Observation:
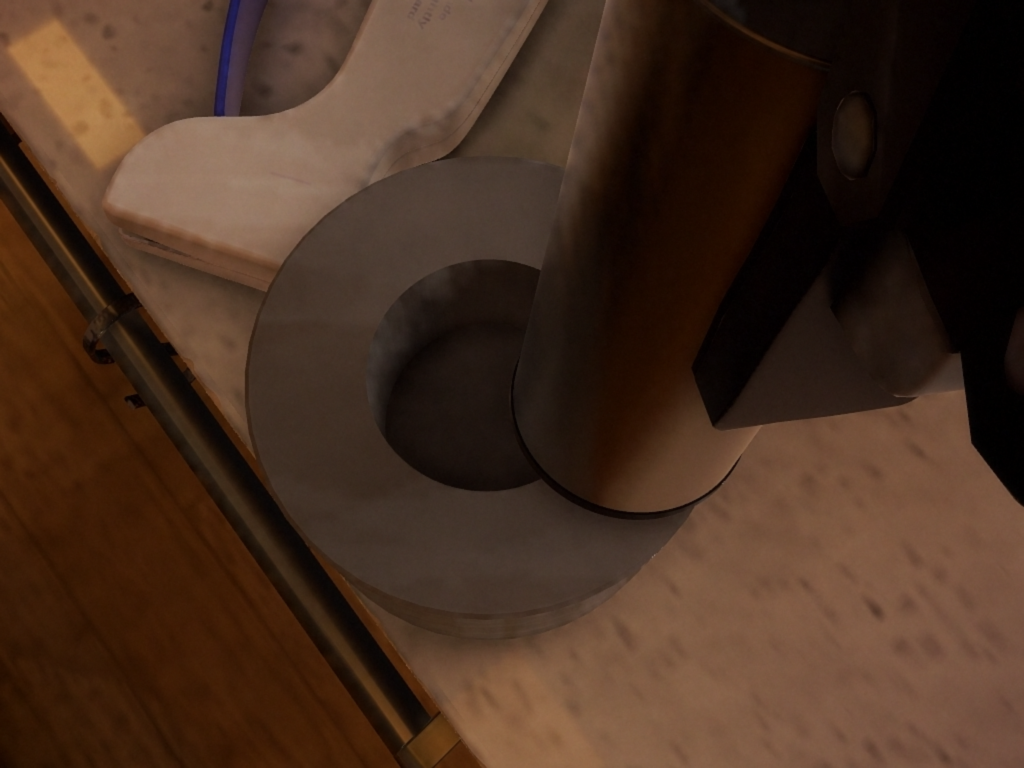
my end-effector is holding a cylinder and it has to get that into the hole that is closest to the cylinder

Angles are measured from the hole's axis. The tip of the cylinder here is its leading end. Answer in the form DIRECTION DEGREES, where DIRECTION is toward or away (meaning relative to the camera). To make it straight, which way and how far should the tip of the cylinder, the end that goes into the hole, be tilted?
away 11.7

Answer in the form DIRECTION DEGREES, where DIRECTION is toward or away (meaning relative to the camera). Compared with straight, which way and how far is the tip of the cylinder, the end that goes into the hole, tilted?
toward 11.7

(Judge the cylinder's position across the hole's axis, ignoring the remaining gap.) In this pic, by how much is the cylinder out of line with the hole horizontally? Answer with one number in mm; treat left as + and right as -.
-20.7 mm

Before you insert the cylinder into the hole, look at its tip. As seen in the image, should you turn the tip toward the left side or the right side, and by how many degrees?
The right side, 3.5 degrees

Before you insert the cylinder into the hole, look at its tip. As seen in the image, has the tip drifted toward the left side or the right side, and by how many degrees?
The left side, 3.5 degrees

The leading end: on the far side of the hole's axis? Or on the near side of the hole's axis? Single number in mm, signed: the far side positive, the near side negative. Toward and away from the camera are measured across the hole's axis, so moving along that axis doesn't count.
-5.7

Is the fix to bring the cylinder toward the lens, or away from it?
Away from the lens, 5.7 mm.

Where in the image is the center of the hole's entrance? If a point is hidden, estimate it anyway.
[487, 371]

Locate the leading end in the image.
[628, 407]

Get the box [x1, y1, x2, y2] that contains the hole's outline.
[366, 259, 609, 491]

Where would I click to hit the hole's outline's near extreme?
[464, 490]

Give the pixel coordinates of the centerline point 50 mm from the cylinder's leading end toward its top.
[732, 177]

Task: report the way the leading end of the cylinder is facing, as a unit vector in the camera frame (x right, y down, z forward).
[-0.11, 0.46, 0.88]

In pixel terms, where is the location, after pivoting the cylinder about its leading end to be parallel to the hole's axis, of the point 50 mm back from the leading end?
[690, 262]

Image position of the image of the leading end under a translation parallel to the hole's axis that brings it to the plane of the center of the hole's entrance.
[617, 431]
